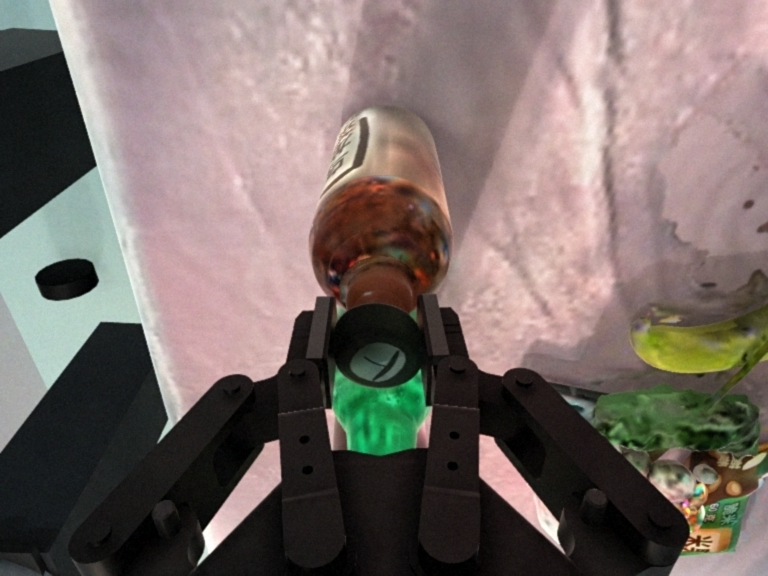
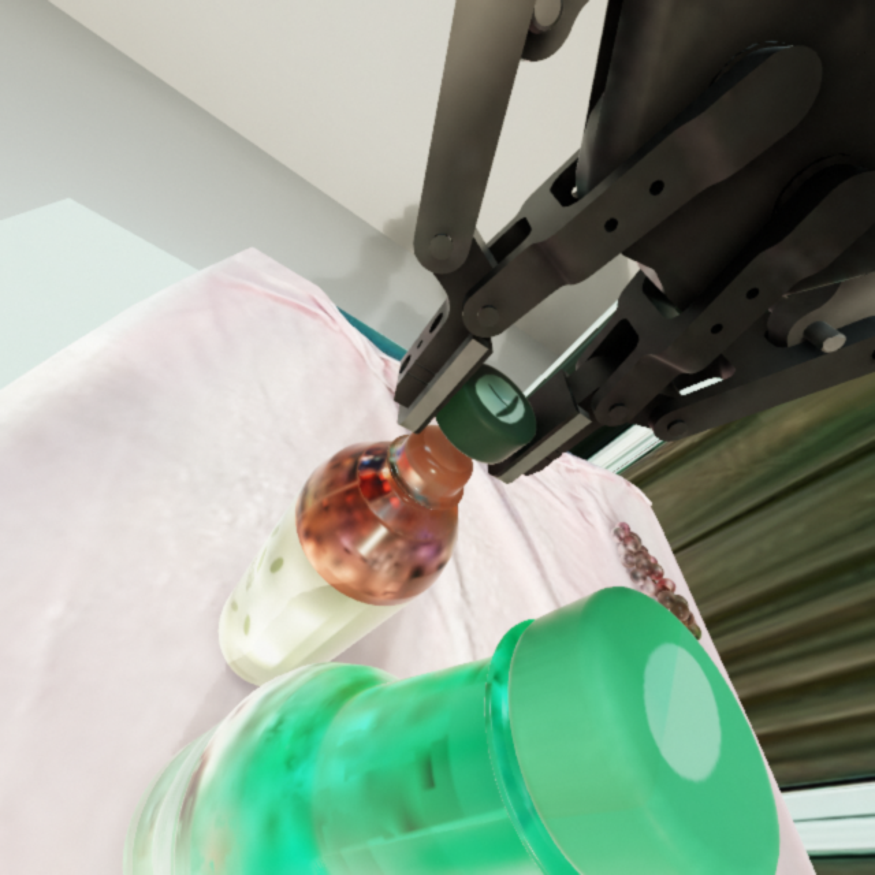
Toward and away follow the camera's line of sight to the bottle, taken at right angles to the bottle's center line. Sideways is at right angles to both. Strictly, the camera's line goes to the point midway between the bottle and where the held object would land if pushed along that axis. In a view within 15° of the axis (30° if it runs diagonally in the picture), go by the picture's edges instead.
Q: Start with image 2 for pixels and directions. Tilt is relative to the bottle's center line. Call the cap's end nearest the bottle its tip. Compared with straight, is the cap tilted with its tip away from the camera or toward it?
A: It's tilted with its tip away from the camera.
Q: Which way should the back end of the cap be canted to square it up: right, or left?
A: It should be canted left.
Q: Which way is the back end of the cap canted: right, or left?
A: It's canted right.
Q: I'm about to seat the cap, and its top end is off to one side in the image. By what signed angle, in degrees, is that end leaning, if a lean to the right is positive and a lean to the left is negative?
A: 4°
